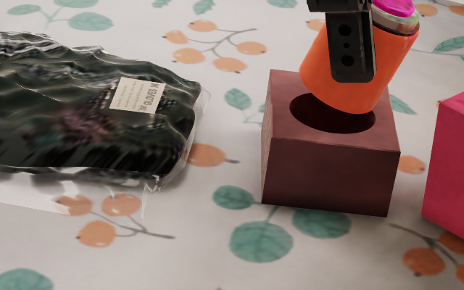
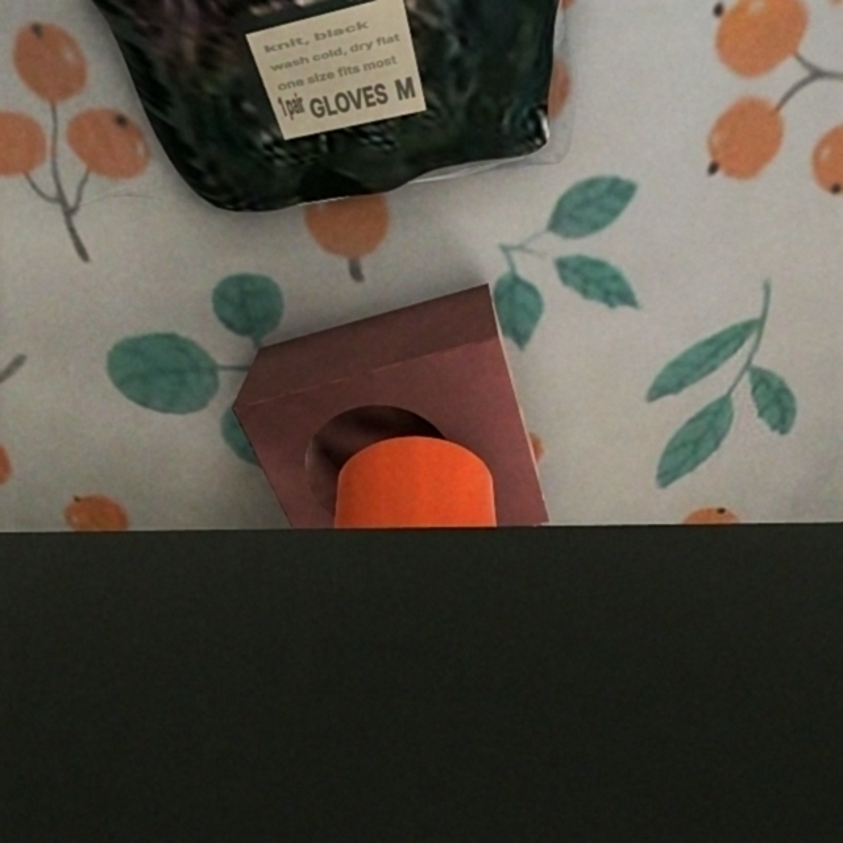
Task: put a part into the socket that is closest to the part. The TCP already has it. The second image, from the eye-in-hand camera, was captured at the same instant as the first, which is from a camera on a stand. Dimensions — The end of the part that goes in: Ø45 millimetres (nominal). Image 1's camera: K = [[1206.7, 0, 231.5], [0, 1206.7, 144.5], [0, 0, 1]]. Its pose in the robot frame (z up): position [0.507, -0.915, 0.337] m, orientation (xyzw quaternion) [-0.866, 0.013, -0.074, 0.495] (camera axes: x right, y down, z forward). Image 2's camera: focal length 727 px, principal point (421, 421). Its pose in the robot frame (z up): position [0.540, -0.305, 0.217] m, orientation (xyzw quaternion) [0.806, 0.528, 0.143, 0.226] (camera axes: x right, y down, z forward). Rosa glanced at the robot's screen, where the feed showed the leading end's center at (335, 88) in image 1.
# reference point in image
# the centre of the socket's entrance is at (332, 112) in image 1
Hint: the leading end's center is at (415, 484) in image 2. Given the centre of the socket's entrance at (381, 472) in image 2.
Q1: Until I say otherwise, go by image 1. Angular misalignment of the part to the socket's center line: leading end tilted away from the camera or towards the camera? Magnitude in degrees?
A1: 2° away
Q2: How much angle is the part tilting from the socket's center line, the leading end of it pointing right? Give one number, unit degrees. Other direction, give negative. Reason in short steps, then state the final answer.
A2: Leading end at (335, 88)
50 mm back along its center line: (380, 12)
If it were straight, that would be at (351, 1)
The difference has a component of 30.5 px right
At about 1.97 px/mm, that's 30.5 / 1.97 = 15.5 mm
Its rear end leans asin(15.5 / 50) = 18° that way, so its leading end points left
So: -18
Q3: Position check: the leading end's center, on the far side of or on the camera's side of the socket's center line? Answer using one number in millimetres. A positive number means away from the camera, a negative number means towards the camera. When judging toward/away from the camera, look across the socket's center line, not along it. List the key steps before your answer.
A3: Image 1: leading end at (335, 88), socket at (332, 112)
Image 2: leading end at (415, 484), socket at (381, 472)
Let g be the gap along the axis, d the offset away from image 1's camera, and s the offset to the right in image 1
s ≈ -0.4 mm
In image 1 it looks 13.0 mm out along the axis: 0.89 g + 0.46 d = 13.0
In image 2 it looks 10.1 mm across the axis (right is positive): 0.96 d + 0.27 s = 10.1
Solving: g = 9.1 mm, d = 10.6 mm
So: 10.6
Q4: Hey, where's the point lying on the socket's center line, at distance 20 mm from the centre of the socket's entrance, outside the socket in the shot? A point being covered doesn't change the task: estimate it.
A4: (338, 78)
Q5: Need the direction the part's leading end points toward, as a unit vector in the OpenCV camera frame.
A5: [-0.41, 0.74, 0.53]
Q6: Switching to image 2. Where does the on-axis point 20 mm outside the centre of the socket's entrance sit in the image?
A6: (376, 514)
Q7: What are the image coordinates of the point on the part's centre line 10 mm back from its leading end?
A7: (415, 513)
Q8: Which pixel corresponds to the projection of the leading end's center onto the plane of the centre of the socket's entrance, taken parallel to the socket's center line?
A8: (416, 466)
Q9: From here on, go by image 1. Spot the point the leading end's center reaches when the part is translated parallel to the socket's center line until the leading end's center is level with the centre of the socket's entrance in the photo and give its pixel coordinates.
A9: (333, 103)
